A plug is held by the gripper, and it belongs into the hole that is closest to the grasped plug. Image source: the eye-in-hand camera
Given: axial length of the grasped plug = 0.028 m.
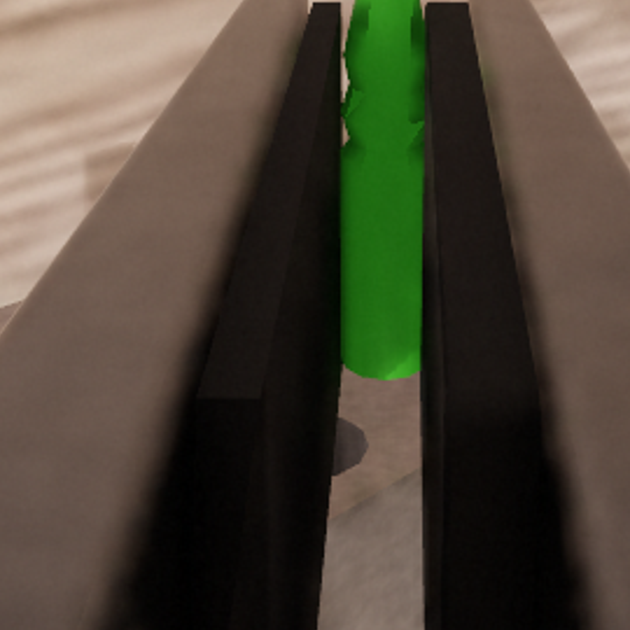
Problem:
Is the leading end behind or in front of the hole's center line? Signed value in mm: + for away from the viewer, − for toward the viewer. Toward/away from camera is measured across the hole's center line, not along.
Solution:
-6.5
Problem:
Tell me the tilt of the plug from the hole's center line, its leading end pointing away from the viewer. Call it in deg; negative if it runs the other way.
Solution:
1
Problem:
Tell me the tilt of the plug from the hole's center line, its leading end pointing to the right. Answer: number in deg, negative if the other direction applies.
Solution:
0
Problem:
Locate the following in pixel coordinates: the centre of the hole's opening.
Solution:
(311, 445)
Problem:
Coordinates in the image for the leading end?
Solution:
(385, 356)
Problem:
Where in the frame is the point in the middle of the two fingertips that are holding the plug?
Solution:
(386, 184)
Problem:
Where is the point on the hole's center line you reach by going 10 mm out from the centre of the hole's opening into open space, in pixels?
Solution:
(310, 332)
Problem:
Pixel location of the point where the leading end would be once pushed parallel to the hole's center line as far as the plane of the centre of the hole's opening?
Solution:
(384, 492)
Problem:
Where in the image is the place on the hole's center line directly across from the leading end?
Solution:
(310, 315)
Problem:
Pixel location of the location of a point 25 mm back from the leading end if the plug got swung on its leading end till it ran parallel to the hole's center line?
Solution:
(389, 25)
